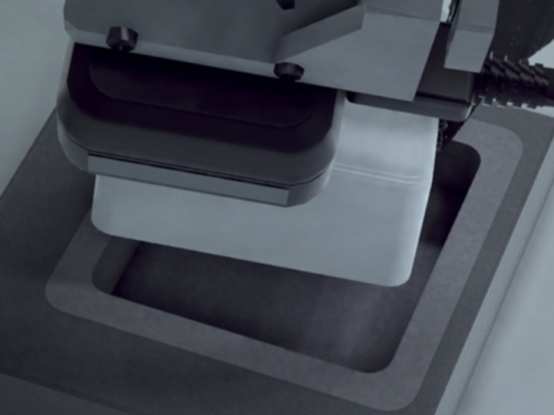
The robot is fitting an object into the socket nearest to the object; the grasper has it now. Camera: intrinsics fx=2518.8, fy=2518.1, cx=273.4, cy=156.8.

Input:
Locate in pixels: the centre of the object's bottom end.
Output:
(267,163)
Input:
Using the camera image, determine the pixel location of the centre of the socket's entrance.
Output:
(289,216)
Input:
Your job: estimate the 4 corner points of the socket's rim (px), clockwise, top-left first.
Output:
(205,70), (487,149), (383,379), (83,286)
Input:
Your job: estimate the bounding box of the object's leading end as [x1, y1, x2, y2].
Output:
[87, 46, 431, 291]
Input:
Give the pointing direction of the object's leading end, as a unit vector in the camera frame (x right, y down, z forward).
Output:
[-0.14, 0.78, 0.61]
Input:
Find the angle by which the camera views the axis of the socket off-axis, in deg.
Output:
40
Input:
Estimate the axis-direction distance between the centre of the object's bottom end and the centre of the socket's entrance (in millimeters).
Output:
9.1
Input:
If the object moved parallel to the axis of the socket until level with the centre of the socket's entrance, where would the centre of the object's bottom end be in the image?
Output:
(267,194)
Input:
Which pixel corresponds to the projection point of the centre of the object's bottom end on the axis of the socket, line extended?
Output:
(289,185)
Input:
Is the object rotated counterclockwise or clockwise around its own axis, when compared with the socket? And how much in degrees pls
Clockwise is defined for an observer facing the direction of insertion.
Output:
14° counterclockwise
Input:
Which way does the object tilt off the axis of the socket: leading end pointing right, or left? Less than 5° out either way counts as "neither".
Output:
left
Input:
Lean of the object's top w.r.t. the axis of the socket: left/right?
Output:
right
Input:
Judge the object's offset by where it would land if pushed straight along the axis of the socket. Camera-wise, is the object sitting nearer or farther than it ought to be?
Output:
farther
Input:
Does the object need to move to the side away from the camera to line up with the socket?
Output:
No
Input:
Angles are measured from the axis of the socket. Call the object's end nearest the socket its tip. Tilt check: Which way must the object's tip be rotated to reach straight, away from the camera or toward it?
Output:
The tip must be rotated 10° away from the camera.
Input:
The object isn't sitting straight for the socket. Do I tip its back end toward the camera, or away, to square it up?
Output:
Toward
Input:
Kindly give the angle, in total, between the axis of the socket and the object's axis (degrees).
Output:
13
